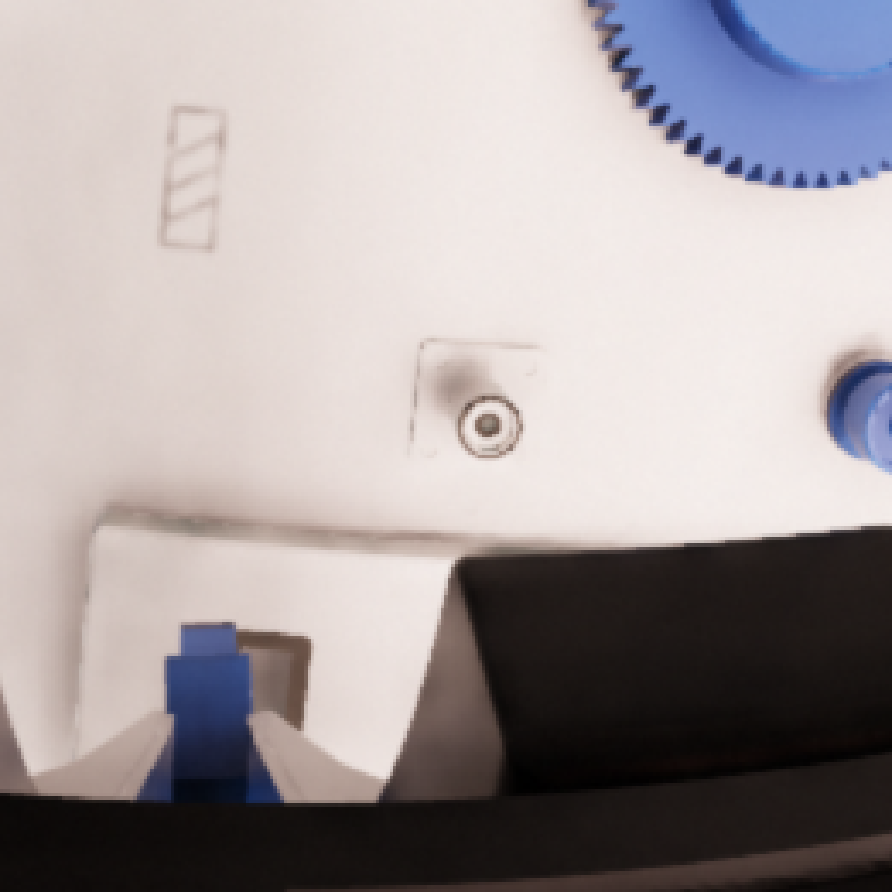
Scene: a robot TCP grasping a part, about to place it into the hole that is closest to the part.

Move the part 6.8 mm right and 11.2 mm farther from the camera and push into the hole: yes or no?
No. Swing the part's tail end 7° left and 11° closer to the camera, pivoting on its leading end. Turn it 7° clockwise, as seen from its tail end. Then make that move, and slide it straight in.
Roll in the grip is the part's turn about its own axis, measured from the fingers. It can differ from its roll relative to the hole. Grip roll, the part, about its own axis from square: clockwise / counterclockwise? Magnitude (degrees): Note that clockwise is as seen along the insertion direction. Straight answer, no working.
counterclockwise, 3°
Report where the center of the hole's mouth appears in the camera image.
(258, 712)
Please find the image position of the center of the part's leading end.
(210, 685)
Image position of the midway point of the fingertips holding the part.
(206, 740)
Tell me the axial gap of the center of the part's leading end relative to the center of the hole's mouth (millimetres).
21.0 mm
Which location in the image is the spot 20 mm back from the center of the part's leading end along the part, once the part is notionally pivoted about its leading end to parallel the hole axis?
(193, 749)
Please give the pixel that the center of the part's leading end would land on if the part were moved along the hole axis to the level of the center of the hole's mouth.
(224, 631)
